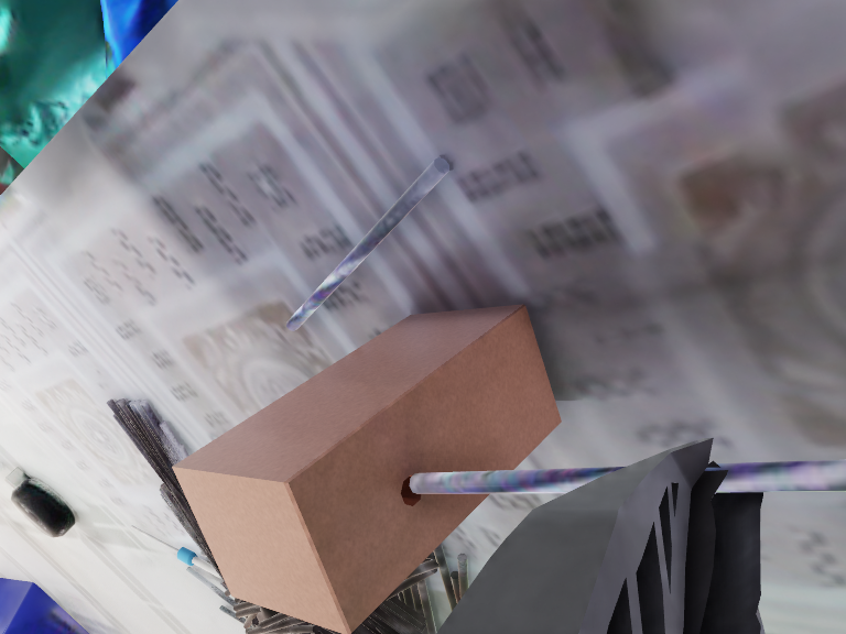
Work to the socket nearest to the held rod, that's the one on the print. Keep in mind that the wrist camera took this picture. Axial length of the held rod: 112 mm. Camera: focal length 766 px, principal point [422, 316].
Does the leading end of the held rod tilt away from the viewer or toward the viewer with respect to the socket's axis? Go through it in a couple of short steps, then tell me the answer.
If it were straight, the held rod would be seen about 46° from end-on
It's seen about 45° from end-on
Its back end leans 46 - 45 = 1° toward the viewer, so its leading end points away from the viewer
So: away

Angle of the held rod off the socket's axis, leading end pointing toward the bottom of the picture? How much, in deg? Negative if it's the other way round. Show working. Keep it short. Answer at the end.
Leading end at [416, 483]
50 mm back along its center line: [604, 480]
If it were straight, that would be at [608, 506]
The difference has a component of 25.4 px toward the top of the picture
At about 5.45 px/mm, that's 25.4 / 5.45 = 4.7 mm
Its back end leans asin(4.7 / 50) = 5° that way, so its leading end points toward the bottom of the picture
So: +5

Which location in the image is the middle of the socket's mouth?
[411, 490]

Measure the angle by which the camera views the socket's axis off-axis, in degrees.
46 degrees

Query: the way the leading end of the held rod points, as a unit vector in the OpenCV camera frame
[-0.71, 0.16, 0.69]

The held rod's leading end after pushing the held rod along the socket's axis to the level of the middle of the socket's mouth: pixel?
[411, 483]

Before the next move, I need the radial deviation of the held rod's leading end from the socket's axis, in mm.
1.8 mm
